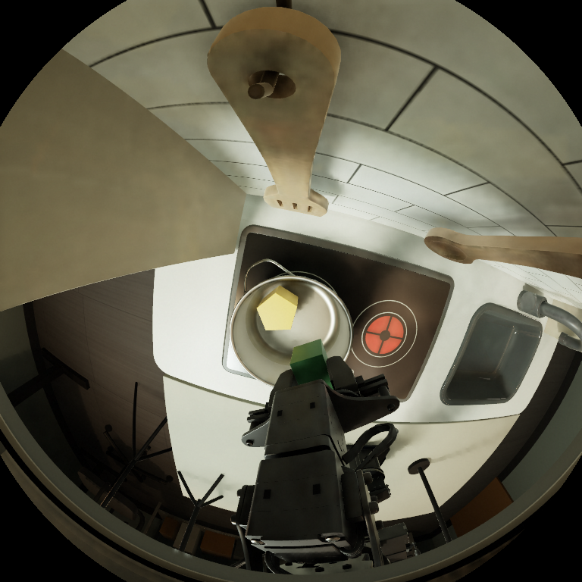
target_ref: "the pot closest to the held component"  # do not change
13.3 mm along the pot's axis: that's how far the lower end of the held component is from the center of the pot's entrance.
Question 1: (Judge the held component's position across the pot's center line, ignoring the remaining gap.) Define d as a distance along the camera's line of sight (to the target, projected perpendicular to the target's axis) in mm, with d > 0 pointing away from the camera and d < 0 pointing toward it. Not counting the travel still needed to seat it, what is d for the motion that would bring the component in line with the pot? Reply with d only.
-17
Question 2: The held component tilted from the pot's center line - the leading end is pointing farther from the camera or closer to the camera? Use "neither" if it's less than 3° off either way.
farther
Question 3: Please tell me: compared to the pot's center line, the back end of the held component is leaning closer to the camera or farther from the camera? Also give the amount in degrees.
5° closer
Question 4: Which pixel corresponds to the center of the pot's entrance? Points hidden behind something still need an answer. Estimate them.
(290, 338)
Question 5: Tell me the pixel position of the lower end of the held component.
(314, 361)
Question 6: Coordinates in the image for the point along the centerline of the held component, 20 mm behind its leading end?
(314, 371)
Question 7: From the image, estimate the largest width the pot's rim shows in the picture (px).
118
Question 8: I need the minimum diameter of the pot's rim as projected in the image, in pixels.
108
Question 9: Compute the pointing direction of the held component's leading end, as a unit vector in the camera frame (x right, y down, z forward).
[0.09, -0.13, 0.99]
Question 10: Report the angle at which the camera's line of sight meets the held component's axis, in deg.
25
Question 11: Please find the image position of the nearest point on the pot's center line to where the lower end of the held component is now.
(289, 344)
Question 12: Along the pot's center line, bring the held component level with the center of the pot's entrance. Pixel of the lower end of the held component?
(313, 354)
